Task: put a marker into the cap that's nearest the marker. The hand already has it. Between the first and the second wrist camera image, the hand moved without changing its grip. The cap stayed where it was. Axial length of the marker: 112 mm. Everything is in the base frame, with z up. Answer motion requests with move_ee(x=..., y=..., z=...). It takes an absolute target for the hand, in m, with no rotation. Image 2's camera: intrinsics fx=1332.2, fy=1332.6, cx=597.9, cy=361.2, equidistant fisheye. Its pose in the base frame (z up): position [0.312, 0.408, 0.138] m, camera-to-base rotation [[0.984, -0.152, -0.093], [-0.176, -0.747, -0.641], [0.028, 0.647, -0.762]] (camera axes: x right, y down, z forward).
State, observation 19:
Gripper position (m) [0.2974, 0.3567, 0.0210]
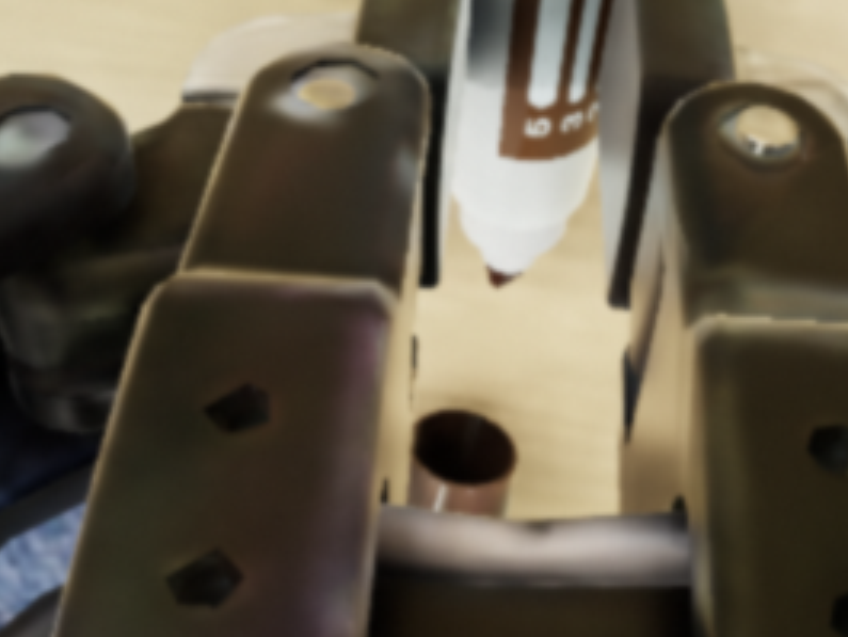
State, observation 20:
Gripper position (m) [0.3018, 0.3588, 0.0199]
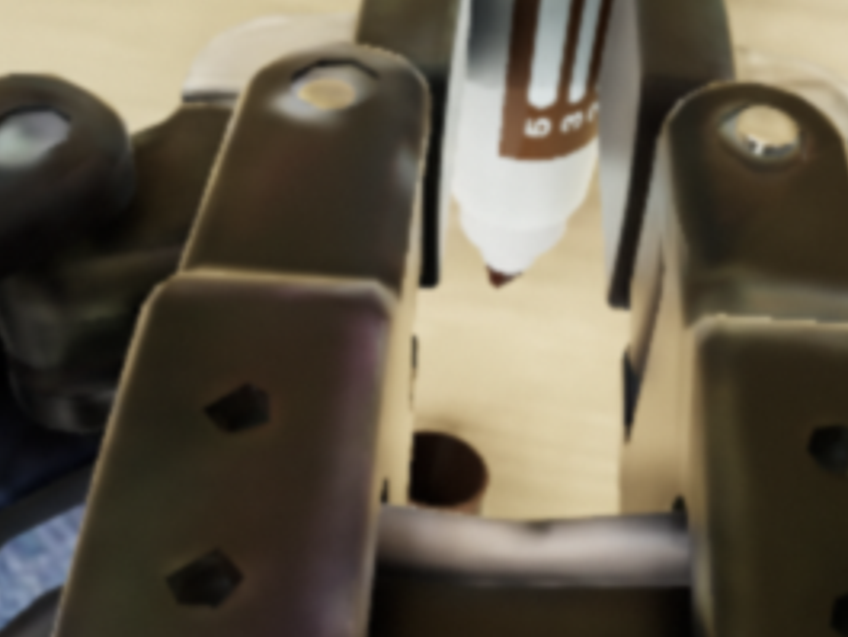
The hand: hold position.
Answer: move_ee(x=0.3018, y=0.3588, z=0.0199)
